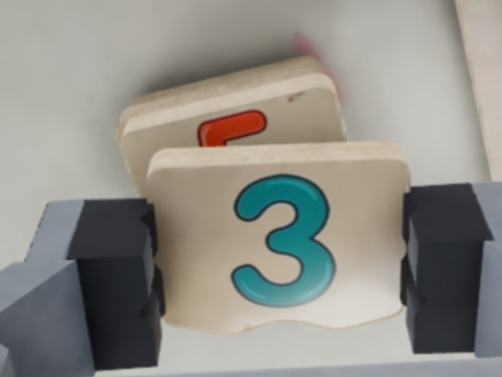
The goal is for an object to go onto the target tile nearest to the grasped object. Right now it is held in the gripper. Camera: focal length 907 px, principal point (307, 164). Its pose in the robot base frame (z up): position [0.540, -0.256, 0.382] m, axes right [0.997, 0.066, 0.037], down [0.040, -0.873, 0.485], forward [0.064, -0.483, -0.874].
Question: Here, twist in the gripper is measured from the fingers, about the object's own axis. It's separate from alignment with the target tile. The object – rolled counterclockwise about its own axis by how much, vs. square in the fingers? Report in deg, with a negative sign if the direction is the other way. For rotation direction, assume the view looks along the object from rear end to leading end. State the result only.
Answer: -0.3
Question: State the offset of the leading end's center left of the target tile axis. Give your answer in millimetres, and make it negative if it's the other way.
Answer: -5
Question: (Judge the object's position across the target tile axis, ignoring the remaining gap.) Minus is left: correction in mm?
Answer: -5 mm
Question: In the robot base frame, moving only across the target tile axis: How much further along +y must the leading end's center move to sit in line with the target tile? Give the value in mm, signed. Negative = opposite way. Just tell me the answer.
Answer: -3
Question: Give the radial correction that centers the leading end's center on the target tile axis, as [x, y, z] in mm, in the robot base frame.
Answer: [-5.2, -3.3, 0.0]
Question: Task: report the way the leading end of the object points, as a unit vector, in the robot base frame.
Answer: [-0.01, -0.02, -1.00]
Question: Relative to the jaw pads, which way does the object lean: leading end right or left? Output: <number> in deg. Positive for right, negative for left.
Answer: 0.0
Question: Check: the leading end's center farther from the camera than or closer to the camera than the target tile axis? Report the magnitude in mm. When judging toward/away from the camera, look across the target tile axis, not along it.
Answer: closer, 3 mm
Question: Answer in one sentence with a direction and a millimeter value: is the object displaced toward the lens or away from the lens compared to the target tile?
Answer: It is displaced 3 mm toward the lens.
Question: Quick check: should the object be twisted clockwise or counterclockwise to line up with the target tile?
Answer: counterclockwise
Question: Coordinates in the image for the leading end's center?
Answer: (280, 230)
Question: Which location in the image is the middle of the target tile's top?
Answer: (246, 185)
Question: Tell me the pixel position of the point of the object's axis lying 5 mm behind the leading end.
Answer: (281, 249)
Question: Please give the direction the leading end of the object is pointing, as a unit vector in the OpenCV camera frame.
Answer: [-0.05, -0.47, 0.88]
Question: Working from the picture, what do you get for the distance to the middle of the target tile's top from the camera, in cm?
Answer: 14.9 cm
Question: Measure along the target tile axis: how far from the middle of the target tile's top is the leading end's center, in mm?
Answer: 18 mm
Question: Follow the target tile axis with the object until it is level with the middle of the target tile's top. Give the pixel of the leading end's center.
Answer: (279, 168)
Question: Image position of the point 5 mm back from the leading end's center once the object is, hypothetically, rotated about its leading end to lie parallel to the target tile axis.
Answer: (280, 250)
